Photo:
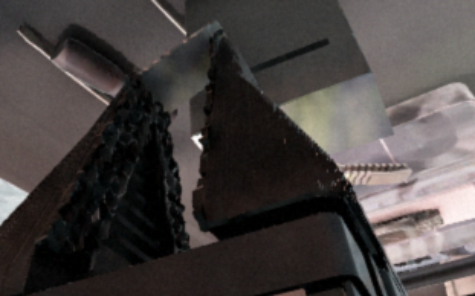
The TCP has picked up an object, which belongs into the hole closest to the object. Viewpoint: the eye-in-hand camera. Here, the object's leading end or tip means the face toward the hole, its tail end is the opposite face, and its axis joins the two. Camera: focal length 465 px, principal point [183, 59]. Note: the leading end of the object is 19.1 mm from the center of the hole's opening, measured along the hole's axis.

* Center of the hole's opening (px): [286, 57]
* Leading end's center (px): [203, 88]
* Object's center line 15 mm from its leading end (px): [181, 58]
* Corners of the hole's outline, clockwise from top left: [245, 69], [328, 37], [330, 43], [246, 76]
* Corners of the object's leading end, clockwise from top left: [165, 113], [239, 60], [241, 62], [167, 116]
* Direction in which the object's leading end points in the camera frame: [0.47, 0.64, 0.61]
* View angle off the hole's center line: 47°
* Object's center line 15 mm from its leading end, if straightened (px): [181, 58]
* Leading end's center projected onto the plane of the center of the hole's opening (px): [227, 121]

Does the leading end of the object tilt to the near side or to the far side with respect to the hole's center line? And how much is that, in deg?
1° to the far side

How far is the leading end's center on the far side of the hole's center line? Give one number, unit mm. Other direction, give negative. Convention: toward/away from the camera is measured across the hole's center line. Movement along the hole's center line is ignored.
-12.7

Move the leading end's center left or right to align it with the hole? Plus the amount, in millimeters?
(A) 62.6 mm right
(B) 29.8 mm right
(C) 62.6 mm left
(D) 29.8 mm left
B

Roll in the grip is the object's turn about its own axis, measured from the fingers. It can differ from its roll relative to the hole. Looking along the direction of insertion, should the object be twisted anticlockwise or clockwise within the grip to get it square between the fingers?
clockwise

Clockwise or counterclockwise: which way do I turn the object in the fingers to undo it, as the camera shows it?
clockwise

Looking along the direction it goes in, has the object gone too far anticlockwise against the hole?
Yes

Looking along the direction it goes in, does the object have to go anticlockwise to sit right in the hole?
No
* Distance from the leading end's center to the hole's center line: 32.3 mm
